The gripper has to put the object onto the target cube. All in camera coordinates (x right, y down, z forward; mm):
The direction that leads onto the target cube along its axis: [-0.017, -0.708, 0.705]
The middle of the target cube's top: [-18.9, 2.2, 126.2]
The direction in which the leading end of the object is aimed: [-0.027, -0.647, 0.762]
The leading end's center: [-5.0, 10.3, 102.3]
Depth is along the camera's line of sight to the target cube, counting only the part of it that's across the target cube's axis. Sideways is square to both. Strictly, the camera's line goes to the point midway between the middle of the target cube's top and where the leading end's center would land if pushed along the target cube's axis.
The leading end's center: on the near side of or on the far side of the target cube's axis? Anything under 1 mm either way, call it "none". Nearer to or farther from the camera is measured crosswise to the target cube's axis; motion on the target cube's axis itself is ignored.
Near side
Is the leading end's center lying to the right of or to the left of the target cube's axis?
Right
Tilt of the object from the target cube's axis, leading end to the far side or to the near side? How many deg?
5° to the far side
